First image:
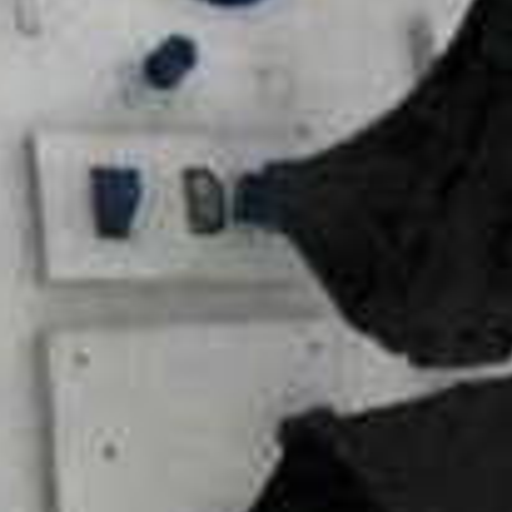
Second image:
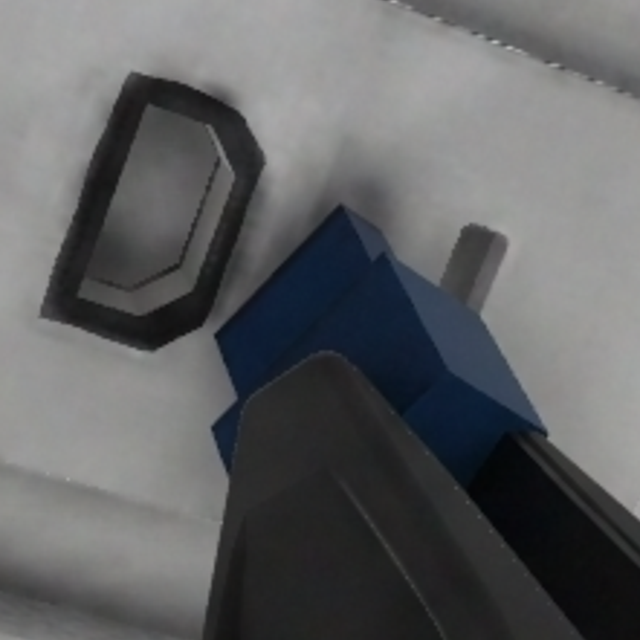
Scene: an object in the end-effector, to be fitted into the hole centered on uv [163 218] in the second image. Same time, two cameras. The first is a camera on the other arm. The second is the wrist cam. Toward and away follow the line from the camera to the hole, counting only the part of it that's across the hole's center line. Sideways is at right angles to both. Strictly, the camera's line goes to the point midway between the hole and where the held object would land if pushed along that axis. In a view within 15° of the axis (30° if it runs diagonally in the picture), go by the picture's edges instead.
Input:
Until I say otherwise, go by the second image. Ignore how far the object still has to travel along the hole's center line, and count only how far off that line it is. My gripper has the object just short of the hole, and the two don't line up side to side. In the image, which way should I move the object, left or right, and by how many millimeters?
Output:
Left, 12 mm

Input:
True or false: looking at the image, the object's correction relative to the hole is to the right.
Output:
False

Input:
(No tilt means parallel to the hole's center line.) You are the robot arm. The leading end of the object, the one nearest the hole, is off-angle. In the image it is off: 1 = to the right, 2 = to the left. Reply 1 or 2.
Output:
2

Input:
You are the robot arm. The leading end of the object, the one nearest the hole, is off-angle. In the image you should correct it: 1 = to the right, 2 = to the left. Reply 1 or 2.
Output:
1

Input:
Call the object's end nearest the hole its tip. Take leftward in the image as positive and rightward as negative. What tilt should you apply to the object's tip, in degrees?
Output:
-4.7°

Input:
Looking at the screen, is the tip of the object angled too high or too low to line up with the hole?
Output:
Too high

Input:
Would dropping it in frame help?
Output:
No

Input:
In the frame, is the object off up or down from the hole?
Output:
down

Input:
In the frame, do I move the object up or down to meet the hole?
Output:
up
